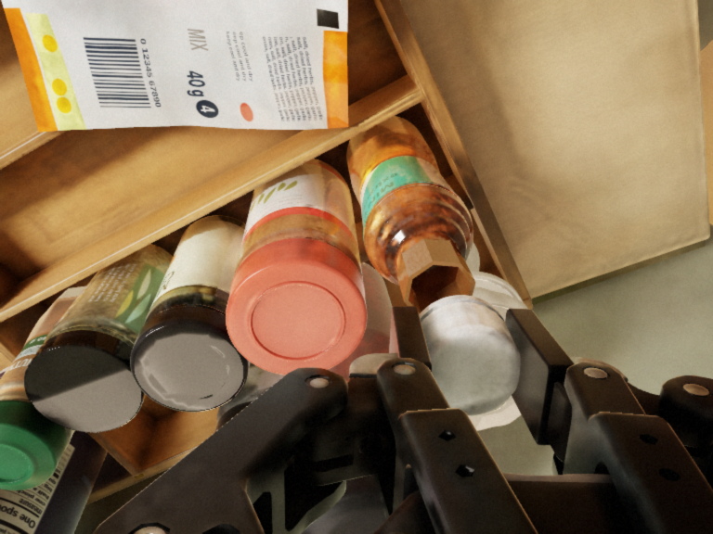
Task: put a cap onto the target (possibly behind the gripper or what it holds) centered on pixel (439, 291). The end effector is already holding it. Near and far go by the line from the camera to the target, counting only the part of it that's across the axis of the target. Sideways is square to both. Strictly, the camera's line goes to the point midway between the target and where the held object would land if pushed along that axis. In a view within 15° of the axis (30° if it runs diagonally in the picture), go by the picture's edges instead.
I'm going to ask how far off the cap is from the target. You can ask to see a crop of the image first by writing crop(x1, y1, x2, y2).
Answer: crop(360, 180, 580, 400)
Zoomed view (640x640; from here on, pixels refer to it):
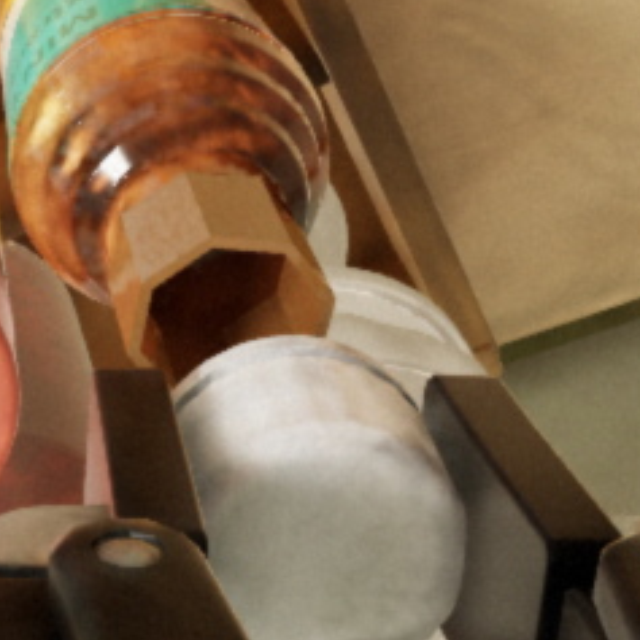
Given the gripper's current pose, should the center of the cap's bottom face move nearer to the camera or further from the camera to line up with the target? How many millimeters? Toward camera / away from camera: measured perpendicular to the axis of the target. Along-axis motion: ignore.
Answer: Nearer, 3.6 mm
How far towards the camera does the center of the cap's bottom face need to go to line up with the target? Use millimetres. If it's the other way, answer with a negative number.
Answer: 3.6
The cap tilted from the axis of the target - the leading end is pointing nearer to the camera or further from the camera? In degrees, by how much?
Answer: Further, 12°
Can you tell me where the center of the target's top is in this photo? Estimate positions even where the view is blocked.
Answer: (231, 326)
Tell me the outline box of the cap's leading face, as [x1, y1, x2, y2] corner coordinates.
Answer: [141, 334, 428, 596]
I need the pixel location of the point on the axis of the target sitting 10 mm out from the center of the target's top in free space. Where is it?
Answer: (249, 374)
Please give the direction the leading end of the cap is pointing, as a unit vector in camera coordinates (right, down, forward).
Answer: [0.00, -0.31, 0.95]
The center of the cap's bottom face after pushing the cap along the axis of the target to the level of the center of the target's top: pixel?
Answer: (239, 350)
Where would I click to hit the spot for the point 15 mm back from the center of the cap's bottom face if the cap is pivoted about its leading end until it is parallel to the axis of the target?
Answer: (320, 562)
